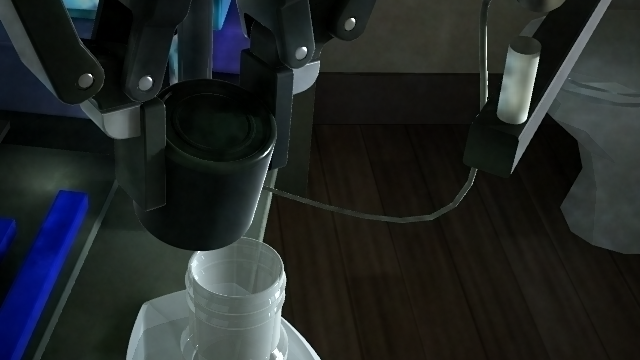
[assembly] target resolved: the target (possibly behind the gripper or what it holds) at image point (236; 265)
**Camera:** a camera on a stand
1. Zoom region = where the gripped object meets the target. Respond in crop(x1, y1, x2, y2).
crop(20, 60, 320, 360)
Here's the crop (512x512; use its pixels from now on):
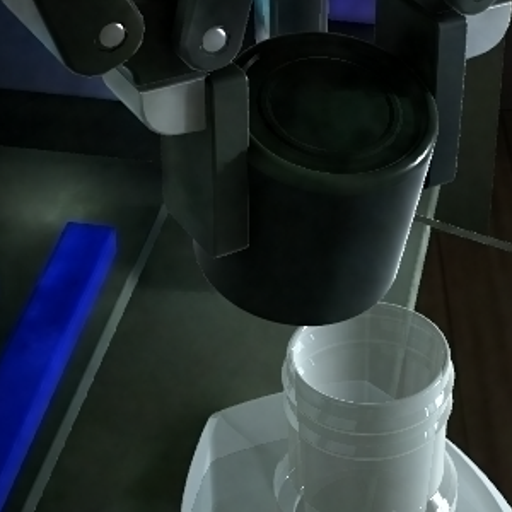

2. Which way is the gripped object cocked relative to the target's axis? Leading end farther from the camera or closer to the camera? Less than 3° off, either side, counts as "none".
farther

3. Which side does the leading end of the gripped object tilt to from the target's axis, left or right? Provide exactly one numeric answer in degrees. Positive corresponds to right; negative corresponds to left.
-9.0

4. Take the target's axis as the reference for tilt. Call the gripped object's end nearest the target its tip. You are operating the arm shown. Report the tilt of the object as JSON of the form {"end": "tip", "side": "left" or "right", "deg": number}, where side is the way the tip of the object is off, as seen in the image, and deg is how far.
{"end": "tip", "side": "left", "deg": 9.0}

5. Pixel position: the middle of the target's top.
[368, 351]

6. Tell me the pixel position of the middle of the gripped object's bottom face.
[297, 247]

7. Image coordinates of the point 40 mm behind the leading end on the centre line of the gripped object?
[330, 104]

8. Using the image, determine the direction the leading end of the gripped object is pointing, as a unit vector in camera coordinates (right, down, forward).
[-0.24, 0.67, 0.70]

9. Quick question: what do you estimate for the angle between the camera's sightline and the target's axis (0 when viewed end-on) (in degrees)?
49.7°

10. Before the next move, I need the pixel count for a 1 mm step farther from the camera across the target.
3.1

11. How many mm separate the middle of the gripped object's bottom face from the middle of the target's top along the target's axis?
26.8 mm

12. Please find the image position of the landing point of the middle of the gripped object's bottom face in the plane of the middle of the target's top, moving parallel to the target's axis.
[297, 349]
